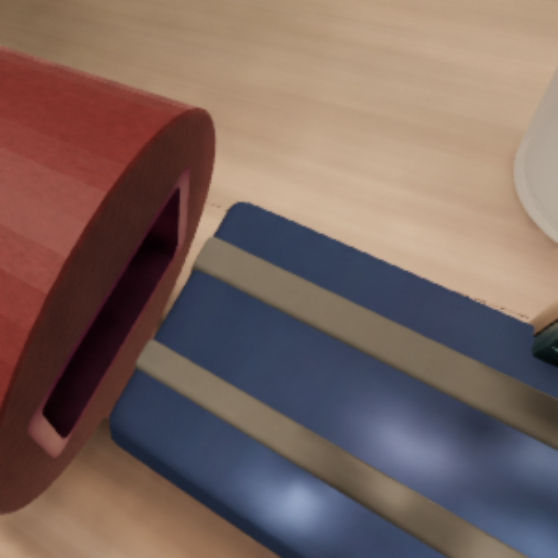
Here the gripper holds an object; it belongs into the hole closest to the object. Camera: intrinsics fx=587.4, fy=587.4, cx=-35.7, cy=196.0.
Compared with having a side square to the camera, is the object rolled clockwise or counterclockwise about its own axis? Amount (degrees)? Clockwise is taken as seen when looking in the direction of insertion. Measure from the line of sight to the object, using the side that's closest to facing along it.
16° clockwise
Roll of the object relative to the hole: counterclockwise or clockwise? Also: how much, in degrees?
1° counterclockwise
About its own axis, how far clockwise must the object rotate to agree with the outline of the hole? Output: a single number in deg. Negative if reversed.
1
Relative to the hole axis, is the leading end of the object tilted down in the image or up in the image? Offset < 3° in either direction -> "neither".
neither
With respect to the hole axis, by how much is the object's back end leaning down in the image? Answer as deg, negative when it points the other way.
2
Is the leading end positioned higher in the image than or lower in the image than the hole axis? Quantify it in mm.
4.3 mm higher
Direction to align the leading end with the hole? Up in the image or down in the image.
down
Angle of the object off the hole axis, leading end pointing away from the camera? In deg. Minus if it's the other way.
-4
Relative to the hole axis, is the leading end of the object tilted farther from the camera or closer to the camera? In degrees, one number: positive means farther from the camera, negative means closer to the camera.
-4
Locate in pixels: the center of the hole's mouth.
(120,316)
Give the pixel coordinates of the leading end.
(167,319)
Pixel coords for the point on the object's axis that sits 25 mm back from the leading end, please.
(281,383)
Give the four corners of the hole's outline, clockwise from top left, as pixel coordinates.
(180,179), (177,249), (64,442), (39,410)
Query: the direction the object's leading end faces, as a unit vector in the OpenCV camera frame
[-0.79, -0.43, 0.44]
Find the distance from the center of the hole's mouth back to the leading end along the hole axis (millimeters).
9.3
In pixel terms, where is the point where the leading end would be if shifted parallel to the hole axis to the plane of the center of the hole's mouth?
(129,300)
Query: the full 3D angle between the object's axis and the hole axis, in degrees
5
